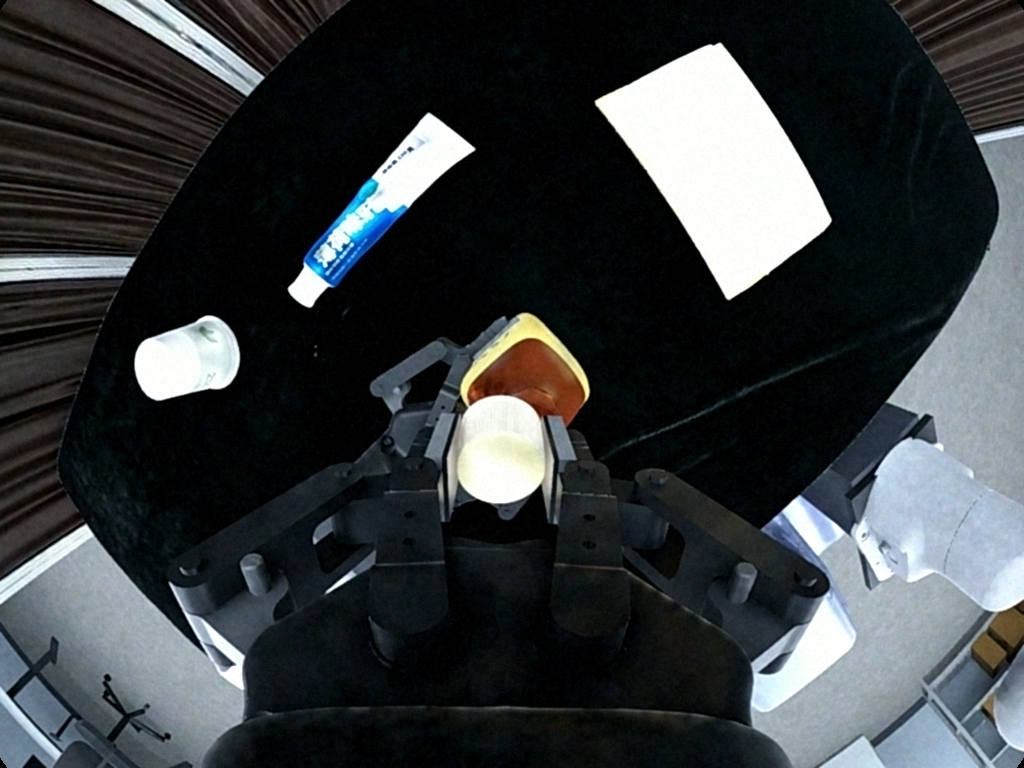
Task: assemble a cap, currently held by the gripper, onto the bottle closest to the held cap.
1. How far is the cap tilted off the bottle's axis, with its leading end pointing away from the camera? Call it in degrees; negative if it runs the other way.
-13

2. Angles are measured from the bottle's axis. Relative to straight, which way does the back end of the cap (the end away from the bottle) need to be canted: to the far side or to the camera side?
Camera side

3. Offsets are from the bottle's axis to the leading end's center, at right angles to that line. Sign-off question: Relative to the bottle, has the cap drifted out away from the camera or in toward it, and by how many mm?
In toward the camera, 3 mm

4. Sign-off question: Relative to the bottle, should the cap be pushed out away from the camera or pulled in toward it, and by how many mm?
Out away from the camera, 3 mm

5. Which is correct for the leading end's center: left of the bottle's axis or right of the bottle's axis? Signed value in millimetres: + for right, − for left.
-12

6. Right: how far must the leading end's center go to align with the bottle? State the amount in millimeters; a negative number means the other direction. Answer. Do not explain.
12

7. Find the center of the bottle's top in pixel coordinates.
[533, 429]

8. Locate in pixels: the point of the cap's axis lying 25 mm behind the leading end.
[501, 470]

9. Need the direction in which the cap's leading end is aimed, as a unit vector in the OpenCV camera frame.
[-0.01, -0.43, 0.90]

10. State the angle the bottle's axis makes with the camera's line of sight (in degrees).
18°

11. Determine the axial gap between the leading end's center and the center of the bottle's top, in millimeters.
11 mm

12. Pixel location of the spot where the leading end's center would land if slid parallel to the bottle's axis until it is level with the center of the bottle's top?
[502, 422]

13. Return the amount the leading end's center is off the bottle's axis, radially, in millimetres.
13 mm
